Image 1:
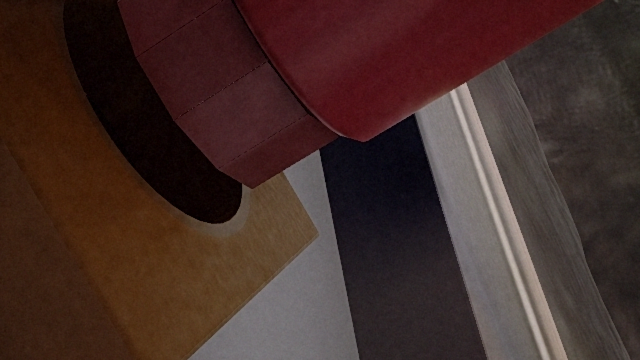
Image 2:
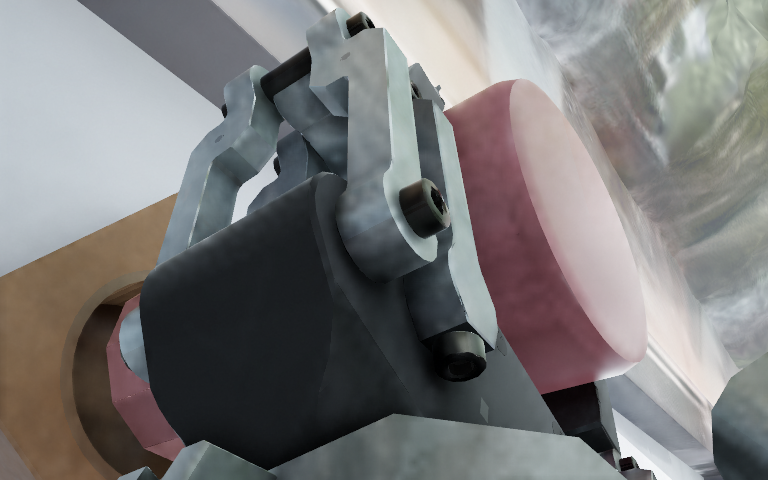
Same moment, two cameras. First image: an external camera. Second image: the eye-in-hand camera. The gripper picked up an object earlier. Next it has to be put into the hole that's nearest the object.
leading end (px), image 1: (198, 79)
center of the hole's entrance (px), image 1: (159, 100)
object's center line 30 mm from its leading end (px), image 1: (300, 14)
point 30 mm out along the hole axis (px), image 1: (259, 37)
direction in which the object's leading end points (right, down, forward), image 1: [-0.83, 0.49, 0.26]
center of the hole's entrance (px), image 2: (172, 378)
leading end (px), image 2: (194, 368)
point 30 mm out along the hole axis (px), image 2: (235, 358)
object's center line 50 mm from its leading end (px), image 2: (307, 323)
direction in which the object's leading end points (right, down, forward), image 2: [-0.79, 0.35, 0.51]
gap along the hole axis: 11.0 mm
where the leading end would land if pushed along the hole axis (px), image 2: (172, 375)
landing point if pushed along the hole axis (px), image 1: (162, 102)
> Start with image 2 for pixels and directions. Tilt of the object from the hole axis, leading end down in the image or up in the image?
down
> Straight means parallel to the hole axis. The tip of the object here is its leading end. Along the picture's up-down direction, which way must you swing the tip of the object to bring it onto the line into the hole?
Upward
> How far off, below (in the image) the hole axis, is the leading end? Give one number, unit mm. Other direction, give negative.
-1.0
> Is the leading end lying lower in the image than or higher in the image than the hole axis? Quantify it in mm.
higher, 1.0 mm
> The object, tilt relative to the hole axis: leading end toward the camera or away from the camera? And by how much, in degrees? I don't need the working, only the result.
away, 1°
